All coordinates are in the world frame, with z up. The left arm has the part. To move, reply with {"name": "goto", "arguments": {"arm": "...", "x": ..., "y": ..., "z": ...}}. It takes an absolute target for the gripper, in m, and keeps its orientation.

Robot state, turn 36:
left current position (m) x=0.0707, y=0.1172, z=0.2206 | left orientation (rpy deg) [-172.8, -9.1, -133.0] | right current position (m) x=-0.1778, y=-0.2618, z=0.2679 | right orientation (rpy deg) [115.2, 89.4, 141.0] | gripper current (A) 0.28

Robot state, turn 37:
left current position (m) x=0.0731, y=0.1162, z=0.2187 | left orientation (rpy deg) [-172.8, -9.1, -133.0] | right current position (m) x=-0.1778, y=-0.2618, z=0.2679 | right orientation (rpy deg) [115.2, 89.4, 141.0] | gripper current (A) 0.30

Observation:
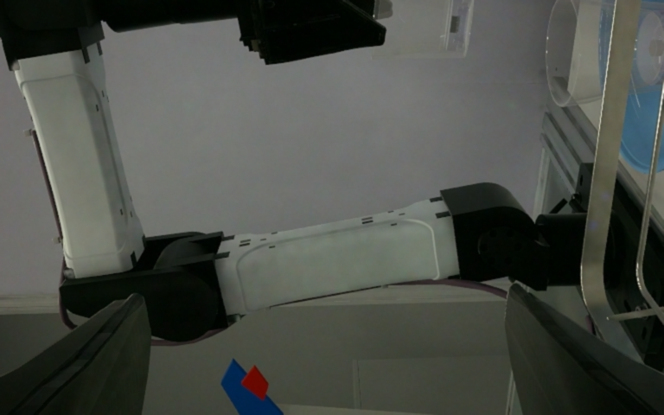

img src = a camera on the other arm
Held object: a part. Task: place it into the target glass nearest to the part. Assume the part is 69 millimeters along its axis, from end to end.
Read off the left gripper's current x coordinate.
0.0731 m
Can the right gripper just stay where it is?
{"name": "goto", "arguments": {"arm": "right", "x": -0.1778, "y": -0.2618, "z": 0.2679}}
